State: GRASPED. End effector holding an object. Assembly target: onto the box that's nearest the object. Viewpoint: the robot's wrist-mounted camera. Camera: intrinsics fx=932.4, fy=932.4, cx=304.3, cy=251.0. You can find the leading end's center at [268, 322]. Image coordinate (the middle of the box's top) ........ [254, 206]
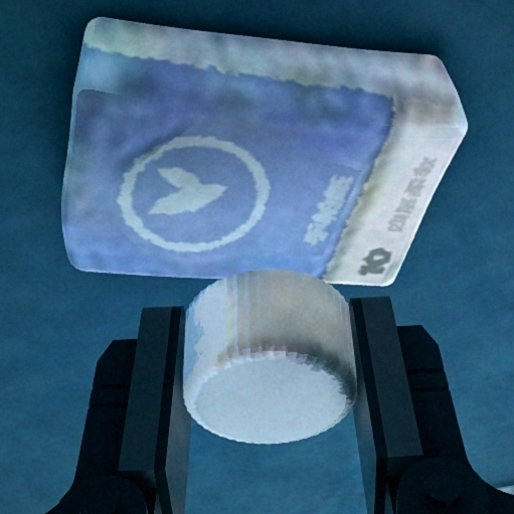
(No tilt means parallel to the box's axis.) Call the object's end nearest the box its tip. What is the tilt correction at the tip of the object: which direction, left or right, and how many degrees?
Left, 3°

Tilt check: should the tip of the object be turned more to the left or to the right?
left

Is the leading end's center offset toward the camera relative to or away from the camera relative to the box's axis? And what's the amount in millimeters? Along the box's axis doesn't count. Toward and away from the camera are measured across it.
toward, 5 mm

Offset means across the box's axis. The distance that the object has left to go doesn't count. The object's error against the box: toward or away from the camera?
Toward

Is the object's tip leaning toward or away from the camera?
It's leaning away from the camera.

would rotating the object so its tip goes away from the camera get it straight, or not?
no
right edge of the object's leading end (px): [351, 316]
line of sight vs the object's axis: 52°
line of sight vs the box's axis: 49°
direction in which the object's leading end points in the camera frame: [-0.05, -0.74, 0.67]
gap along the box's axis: 32 mm
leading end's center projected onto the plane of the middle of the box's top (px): [254, 190]
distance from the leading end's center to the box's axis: 5 mm
